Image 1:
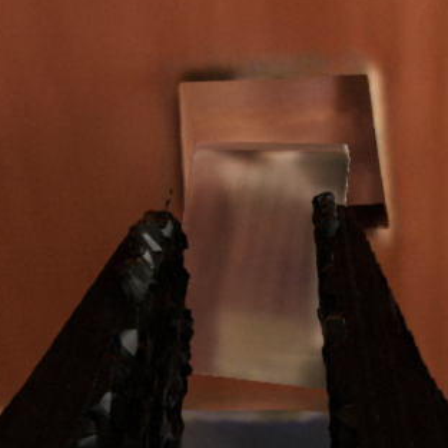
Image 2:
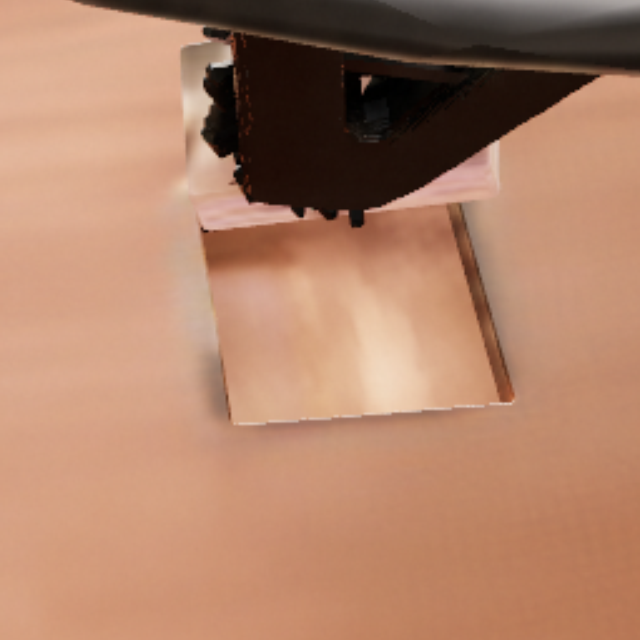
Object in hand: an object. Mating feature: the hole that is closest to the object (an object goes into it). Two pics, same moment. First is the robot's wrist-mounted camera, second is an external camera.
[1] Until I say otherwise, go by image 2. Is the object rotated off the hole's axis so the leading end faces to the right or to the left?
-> Right
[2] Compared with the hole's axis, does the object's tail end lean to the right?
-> No
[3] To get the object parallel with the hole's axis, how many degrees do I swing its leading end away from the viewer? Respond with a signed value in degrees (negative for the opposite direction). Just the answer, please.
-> +1
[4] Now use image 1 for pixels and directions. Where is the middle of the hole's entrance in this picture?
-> (277, 157)
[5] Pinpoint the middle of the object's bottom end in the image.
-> (259, 250)
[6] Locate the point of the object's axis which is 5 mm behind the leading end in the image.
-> (256, 263)
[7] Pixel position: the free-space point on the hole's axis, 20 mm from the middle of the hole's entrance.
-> (266, 215)
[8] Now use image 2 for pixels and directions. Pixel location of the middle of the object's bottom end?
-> (345, 137)
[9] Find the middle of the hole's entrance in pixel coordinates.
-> (343, 287)
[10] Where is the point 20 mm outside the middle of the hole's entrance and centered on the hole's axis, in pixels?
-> (339, 184)
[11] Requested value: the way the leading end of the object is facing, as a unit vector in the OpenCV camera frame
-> [0.24, 0.57, 0.78]
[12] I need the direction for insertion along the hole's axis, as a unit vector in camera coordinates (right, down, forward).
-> [0.03, 0.57, 0.82]
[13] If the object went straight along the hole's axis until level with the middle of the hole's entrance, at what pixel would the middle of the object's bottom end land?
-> (349, 288)
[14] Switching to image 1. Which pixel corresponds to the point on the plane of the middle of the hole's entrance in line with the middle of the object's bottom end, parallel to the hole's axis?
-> (276, 161)
